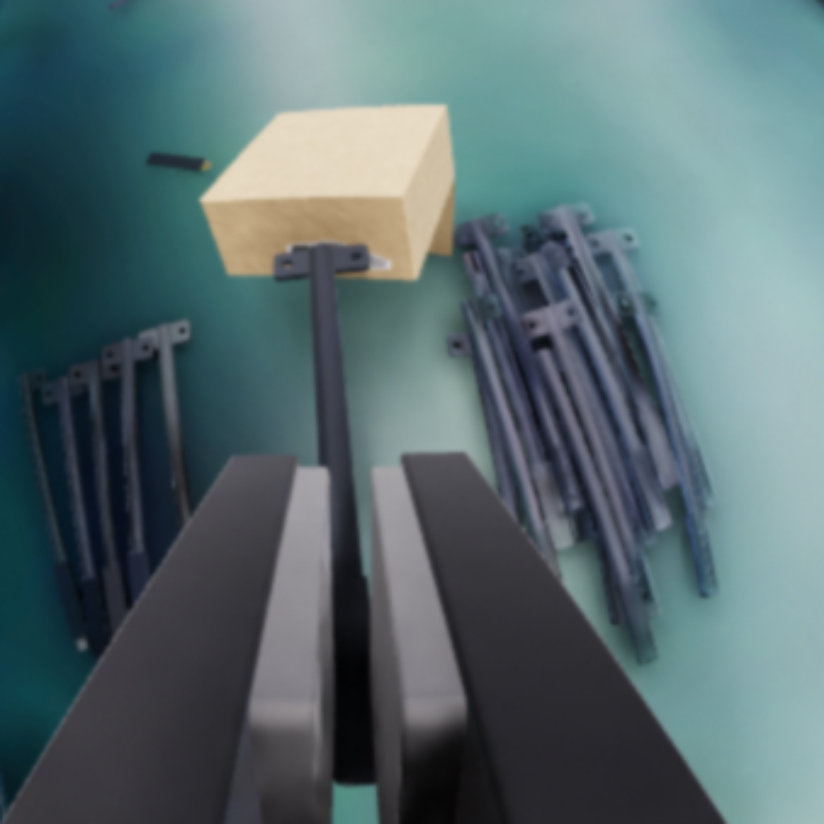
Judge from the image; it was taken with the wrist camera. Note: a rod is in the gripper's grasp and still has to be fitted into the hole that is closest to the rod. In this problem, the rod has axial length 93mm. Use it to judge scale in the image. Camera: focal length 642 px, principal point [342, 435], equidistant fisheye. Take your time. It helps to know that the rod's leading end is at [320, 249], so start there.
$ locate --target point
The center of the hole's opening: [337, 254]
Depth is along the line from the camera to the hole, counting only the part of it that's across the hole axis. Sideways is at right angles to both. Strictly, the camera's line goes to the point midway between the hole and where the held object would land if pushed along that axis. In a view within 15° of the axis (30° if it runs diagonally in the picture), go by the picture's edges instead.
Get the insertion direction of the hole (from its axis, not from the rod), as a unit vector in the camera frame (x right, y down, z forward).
[0.30, -0.76, 0.57]
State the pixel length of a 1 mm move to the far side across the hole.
3.6
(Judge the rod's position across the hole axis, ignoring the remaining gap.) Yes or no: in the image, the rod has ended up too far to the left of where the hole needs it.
Yes
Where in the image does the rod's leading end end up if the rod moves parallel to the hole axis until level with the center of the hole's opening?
[335, 224]
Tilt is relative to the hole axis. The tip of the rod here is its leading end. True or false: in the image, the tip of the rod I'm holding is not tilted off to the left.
False
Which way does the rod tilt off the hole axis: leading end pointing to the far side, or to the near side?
far side
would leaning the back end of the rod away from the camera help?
yes
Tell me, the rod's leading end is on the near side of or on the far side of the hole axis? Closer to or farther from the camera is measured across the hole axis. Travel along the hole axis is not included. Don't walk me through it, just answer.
near side
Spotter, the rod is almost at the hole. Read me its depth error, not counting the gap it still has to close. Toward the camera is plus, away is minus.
+6.9 mm
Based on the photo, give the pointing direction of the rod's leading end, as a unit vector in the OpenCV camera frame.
[-0.07, -0.78, 0.62]
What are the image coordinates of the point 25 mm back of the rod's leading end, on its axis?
[326, 337]
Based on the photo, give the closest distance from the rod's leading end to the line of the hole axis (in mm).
7.8
